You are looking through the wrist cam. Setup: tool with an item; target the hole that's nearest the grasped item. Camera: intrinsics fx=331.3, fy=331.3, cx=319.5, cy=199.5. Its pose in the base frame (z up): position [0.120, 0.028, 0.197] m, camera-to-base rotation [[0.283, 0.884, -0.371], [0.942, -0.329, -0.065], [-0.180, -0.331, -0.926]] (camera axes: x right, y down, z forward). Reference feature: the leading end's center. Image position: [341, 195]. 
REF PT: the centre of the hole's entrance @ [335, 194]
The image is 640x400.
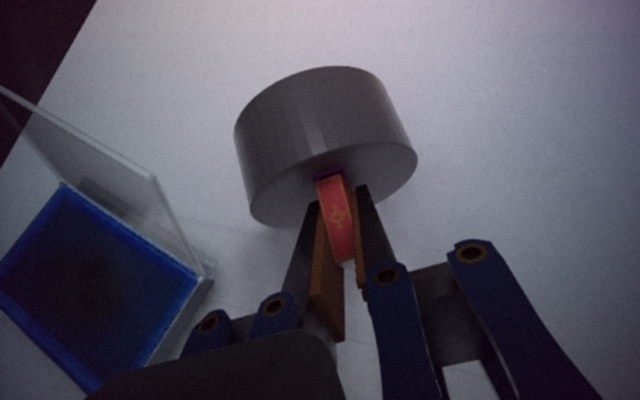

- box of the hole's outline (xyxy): [313, 168, 352, 213]
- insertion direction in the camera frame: [-0.28, -0.88, 0.37]
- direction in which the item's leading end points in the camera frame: [-0.22, -0.90, 0.38]
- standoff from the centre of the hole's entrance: 3 mm
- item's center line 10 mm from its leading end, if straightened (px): [349, 216]
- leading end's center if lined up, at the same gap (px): [338, 200]
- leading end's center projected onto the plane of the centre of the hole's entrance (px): [339, 189]

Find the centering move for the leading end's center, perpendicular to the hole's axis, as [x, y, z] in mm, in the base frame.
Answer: [0.0, -2.3, -3.8]

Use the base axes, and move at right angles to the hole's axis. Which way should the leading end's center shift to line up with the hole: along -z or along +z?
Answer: -z

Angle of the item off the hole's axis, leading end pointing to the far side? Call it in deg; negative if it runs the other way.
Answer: 1

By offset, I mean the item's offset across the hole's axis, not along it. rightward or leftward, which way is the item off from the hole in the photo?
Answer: rightward

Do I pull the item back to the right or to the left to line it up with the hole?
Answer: left

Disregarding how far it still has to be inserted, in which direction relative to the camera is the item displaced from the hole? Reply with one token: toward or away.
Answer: toward

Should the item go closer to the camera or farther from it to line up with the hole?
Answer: Farther

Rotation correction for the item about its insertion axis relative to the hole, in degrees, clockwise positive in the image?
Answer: +8

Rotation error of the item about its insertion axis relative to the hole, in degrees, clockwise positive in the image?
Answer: -8
